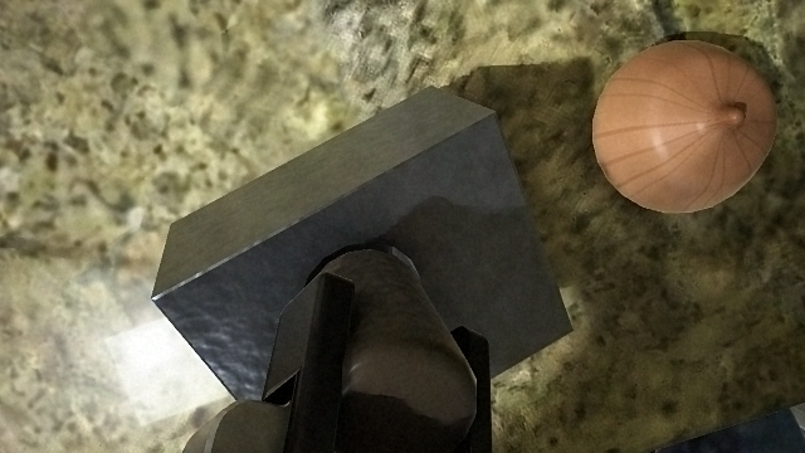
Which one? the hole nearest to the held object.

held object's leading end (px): (362, 296)
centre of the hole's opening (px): (363, 298)
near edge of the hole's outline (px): (340, 248)
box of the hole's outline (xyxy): [301, 243, 420, 349]
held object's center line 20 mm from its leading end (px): (377, 337)
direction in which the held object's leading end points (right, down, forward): [-0.24, -0.34, 0.91]
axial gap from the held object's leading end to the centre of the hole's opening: 1.9 mm
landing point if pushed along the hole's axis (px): (360, 293)
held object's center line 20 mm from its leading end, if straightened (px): (381, 339)
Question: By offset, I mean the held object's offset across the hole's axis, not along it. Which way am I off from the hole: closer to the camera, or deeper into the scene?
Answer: Closer to the camera.
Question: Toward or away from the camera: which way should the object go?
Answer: Away from the camera
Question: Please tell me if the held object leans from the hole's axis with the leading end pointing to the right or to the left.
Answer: right
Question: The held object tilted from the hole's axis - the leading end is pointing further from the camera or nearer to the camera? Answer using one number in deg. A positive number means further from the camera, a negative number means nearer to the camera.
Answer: 3
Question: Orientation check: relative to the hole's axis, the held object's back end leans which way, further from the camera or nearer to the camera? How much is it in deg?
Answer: 3 deg nearer
